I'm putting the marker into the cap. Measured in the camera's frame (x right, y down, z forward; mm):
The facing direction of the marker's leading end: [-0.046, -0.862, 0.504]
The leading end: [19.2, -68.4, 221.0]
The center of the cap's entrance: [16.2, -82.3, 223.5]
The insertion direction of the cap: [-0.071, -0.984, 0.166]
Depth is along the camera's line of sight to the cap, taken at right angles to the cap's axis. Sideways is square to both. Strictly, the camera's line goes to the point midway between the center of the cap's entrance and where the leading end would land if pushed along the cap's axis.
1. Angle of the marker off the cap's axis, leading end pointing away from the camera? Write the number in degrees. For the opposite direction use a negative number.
21
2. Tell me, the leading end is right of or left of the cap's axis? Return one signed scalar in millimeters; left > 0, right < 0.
-2.1
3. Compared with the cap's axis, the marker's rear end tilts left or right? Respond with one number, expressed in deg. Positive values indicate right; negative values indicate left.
1
